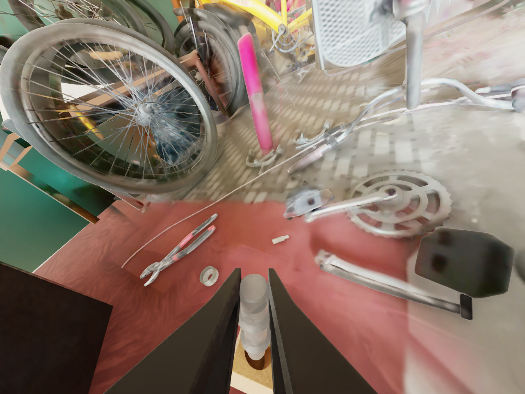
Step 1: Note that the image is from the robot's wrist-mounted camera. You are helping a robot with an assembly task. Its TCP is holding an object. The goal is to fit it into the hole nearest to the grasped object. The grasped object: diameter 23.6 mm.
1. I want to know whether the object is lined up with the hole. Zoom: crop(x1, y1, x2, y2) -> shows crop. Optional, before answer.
crop(210, 284, 320, 394)
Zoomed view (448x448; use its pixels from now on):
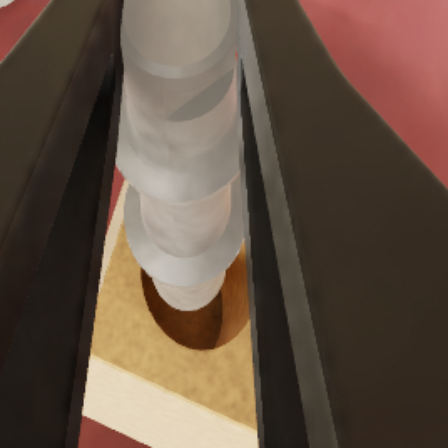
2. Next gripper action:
Swing the object's rear end 13.0° right, pivoting on its leading end. Shift the object 4.0 mm right. Then guide it straight in.
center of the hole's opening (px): (201, 267)
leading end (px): (188, 262)
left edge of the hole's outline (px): (140, 263)
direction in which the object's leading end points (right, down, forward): [-0.01, 0.81, 0.59]
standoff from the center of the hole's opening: 5.7 mm
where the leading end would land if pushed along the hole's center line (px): (183, 269)
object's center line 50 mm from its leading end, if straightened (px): (248, 183)
